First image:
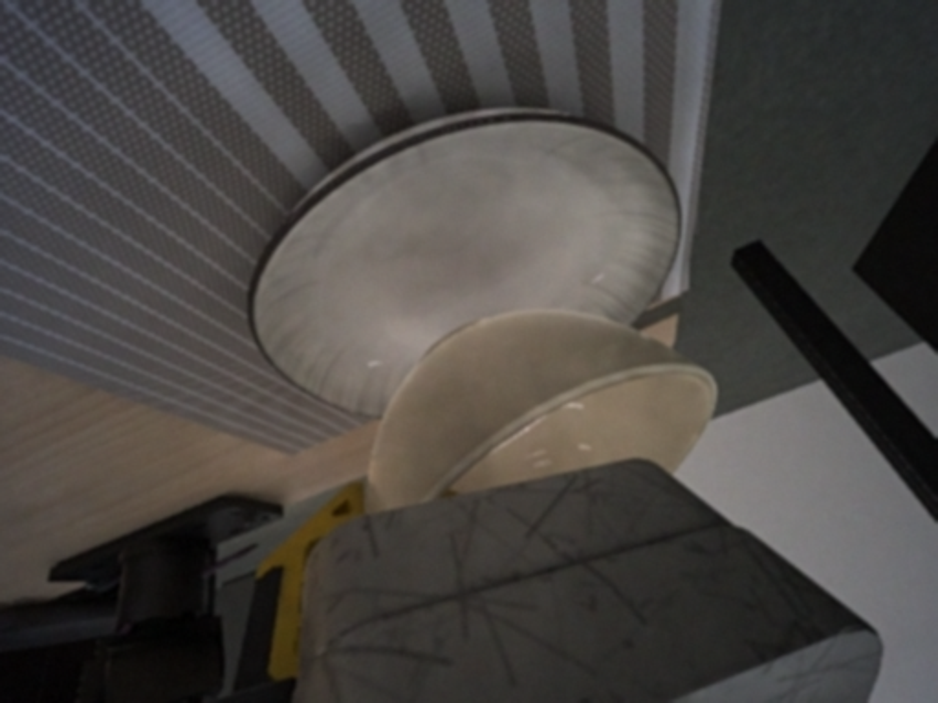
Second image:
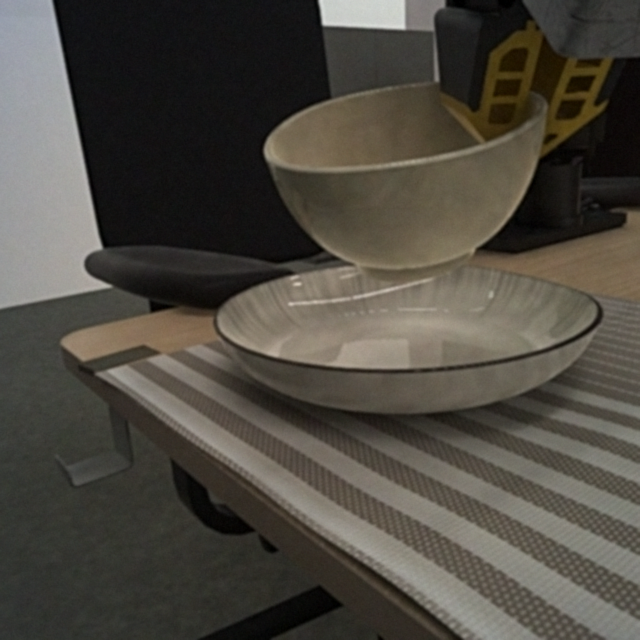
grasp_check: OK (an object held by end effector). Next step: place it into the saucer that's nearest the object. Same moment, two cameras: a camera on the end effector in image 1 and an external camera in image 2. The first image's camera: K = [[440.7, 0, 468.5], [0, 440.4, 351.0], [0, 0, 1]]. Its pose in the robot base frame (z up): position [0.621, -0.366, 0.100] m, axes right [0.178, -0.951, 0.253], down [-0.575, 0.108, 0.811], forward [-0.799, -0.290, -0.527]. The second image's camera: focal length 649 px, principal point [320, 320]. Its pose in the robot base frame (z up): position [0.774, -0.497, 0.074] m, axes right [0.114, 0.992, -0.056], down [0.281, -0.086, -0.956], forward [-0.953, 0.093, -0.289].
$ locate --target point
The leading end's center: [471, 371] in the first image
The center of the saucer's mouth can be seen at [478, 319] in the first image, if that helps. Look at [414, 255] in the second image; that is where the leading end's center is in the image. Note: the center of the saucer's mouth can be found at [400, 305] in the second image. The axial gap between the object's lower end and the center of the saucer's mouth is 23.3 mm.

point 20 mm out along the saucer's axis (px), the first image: [490, 356]
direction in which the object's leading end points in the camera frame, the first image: [-0.44, -0.62, 0.65]
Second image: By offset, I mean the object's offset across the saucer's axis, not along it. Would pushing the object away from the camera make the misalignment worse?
Yes
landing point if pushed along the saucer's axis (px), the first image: [458, 327]
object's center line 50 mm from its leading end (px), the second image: [401, 155]
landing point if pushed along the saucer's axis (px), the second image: [414, 301]
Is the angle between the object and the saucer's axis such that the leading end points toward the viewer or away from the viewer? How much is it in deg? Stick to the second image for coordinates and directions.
away, 16°
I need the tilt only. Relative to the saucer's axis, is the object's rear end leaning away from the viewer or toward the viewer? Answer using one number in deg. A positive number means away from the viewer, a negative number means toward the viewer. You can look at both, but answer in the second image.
-16
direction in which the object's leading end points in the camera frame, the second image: [0.19, 0.83, 0.52]
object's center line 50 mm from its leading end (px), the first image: [536, 467]
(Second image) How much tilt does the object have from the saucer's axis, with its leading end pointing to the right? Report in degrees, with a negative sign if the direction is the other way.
6
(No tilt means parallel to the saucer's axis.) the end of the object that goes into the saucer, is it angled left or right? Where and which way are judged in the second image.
right
